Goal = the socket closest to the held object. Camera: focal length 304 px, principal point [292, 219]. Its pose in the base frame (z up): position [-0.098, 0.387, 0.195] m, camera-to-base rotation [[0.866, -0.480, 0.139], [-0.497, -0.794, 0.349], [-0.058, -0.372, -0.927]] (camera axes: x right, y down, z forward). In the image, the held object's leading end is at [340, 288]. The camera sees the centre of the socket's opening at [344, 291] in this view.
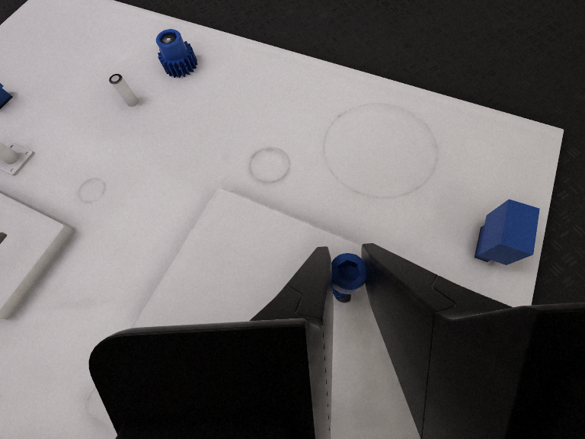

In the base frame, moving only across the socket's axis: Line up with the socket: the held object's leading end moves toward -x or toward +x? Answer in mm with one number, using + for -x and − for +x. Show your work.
Move to the right ≈ 1.5 mm, along [0.87, -0.50, 0.00]
Move toward the bottom of the picture ≈ 1.0 mm, along [-0.50, -0.87, 0.00]
x: 1.5 × 0.87 + 1.0 × -0.5 = 0.8 mm
Answer: -0.8
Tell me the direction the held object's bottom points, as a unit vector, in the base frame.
[-0.04, -0.04, -1.00]
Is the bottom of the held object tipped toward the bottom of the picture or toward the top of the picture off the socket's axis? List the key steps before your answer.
Bottom at [340, 288]
20 mm back along its center line: [346, 276]
If it were straight, that would be at [345, 279]
The difference has a component of 3.1 px toward the top of the picture
At about 2.79 px/mm, that's 3.1 / 2.79 = 1.1 mm
Its top leans asin(1.1 / 20) = 3° that way, so its bottom points toward the bottom of the picture
Answer: Down
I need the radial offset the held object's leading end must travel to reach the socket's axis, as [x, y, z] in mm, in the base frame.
[0.8, -1.6, 0.0]
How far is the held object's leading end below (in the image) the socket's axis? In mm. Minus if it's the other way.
-1.0
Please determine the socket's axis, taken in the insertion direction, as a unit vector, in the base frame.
[0.00, 0.00, -1.00]
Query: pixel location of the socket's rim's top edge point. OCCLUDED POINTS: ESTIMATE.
[343, 280]
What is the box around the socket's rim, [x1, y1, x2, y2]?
[333, 280, 355, 302]
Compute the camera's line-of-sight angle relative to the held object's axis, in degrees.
14°
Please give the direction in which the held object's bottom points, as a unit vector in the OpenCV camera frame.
[0.05, 0.42, 0.91]
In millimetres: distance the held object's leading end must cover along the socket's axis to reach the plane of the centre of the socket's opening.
Unclear from nearly end-on: about 0 to 10 mm. A side view would settle it.
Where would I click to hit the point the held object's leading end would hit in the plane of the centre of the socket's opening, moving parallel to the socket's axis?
[340, 289]
